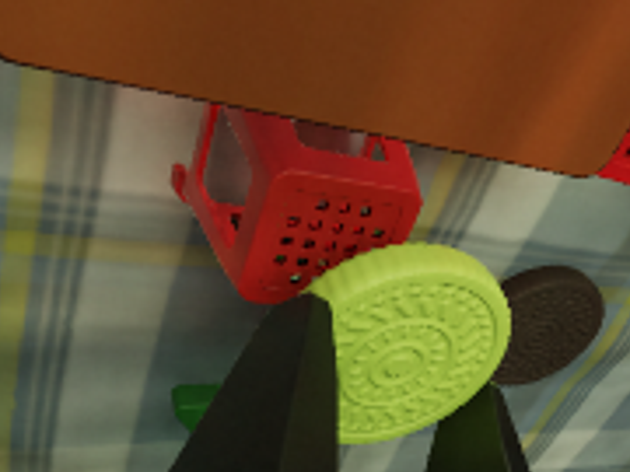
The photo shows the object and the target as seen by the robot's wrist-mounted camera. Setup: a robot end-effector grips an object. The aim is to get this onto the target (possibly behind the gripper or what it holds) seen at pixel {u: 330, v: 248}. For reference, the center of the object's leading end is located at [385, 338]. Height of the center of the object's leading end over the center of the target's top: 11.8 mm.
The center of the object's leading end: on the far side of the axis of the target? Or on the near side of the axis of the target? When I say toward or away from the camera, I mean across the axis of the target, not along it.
far side
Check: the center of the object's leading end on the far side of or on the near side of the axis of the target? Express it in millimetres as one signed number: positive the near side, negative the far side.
-14
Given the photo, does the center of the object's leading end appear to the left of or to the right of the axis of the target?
right
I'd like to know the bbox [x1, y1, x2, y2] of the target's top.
[231, 164, 431, 314]
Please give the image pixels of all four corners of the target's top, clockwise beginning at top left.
[274, 164], [431, 192], [374, 314], [231, 303]
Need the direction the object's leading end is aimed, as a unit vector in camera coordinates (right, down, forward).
[-0.35, -0.73, 0.59]
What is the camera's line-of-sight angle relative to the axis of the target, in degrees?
42
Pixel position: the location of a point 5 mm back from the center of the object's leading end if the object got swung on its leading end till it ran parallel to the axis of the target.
[394, 357]
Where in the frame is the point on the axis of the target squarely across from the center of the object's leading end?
[349, 292]
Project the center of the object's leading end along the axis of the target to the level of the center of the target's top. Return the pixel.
[366, 295]
